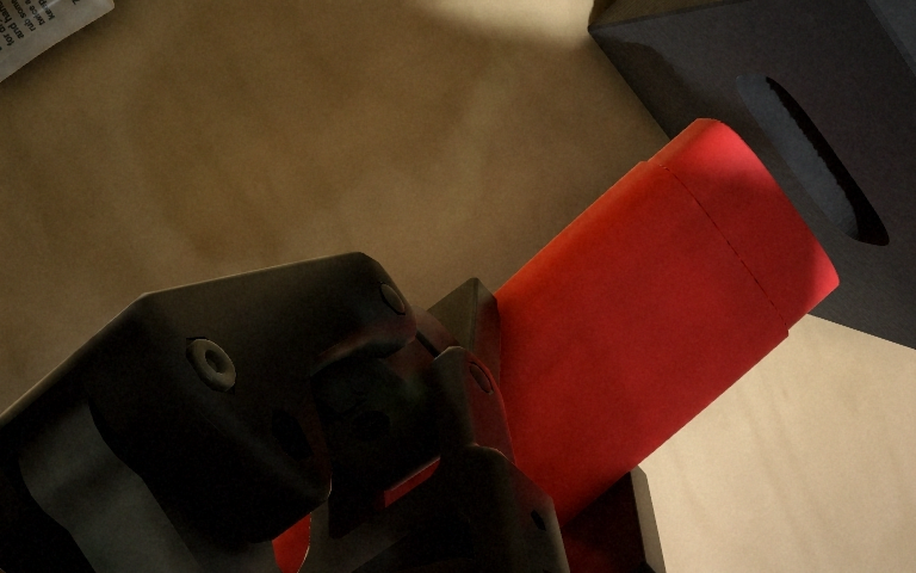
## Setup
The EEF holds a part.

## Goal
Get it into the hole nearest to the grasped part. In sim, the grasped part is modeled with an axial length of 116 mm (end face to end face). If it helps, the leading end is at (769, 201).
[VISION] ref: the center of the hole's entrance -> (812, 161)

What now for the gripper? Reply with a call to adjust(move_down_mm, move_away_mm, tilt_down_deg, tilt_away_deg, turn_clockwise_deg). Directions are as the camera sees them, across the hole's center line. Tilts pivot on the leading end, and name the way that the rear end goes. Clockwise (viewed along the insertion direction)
adjust(0.1, 6.4, 2, -1, 0)
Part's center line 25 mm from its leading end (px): (668, 289)
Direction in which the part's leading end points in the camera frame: [0.76, -0.65, 0.05]
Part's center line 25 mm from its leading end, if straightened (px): (672, 292)
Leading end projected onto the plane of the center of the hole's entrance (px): (821, 152)
